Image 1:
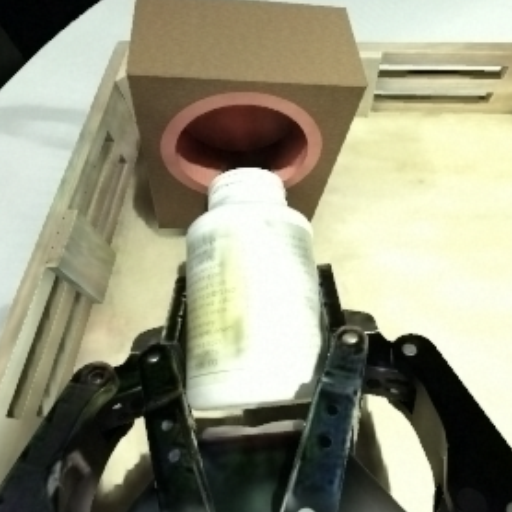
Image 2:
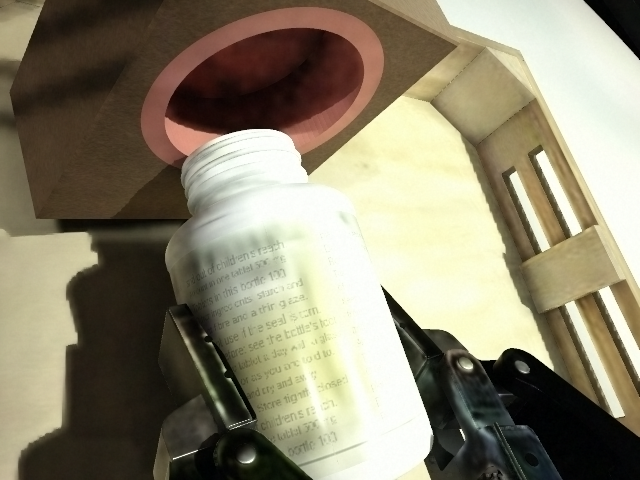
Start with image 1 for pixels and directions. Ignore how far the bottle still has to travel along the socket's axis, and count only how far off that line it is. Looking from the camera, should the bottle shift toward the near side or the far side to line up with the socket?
Near side
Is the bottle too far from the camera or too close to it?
Too far from the camera, by 22 mm.
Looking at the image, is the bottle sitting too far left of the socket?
No
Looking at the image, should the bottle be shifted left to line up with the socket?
Yes
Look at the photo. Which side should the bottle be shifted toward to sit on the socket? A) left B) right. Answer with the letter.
A
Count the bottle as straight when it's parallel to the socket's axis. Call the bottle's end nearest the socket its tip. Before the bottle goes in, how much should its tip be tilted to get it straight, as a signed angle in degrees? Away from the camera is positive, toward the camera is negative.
+4°
